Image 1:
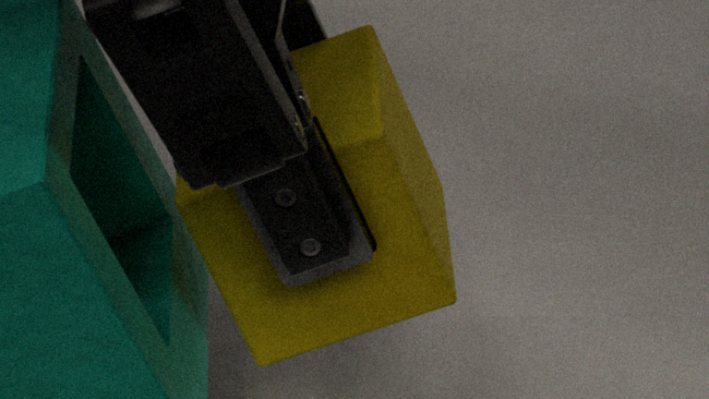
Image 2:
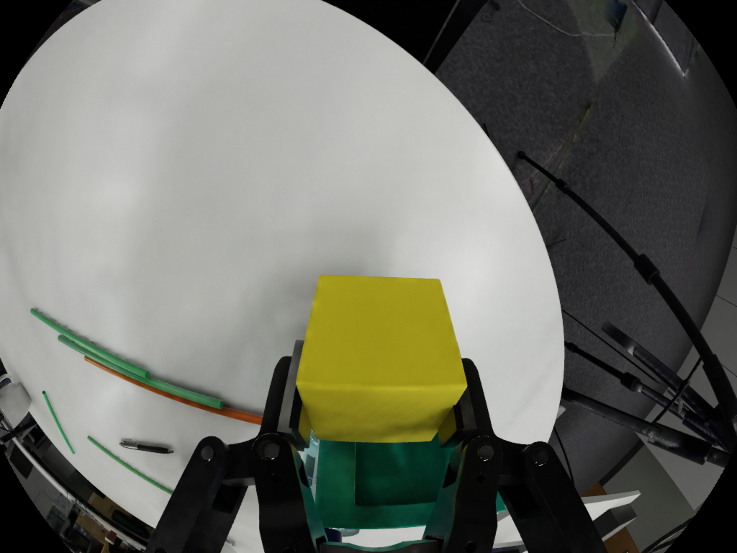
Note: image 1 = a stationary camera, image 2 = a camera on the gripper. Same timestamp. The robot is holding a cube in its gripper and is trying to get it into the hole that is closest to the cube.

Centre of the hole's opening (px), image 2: [410, 451]
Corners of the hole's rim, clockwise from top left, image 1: [80, 52], [172, 220], [169, 350], [69, 175]
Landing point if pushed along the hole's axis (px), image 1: [173, 243]
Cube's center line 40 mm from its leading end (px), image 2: [379, 340]
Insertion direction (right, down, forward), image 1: [-0.93, 0.33, 0.18]
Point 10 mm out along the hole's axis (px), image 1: [164, 184]
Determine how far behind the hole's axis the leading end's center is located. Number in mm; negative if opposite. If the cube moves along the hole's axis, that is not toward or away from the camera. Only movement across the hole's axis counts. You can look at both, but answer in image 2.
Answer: +19.8
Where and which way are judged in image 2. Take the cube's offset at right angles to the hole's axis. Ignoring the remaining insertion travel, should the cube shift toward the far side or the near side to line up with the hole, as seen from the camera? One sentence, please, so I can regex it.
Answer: It should shift toward the near side.
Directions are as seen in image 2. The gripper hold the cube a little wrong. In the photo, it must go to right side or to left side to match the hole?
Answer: Right side
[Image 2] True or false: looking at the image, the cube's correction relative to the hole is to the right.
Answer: True
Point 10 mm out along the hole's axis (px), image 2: [414, 445]
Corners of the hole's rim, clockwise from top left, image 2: [355, 403], [453, 401], [469, 496], [354, 505]
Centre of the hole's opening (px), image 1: [124, 199]
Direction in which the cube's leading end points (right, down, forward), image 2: [-0.03, 0.79, 0.62]
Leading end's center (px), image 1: [217, 228]
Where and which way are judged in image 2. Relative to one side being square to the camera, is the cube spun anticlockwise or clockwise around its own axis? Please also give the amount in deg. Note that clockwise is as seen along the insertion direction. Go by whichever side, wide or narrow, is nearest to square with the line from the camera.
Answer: Anticlockwise, 5°
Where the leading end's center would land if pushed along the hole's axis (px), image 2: [373, 402]
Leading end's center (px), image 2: [374, 392]
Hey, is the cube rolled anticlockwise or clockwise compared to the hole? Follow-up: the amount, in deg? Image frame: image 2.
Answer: Clockwise, 1°
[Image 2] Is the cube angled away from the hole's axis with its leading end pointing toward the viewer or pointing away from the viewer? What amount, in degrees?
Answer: Toward, 1°
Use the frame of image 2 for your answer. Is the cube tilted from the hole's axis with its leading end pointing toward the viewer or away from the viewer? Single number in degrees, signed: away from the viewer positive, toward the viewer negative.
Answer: -1
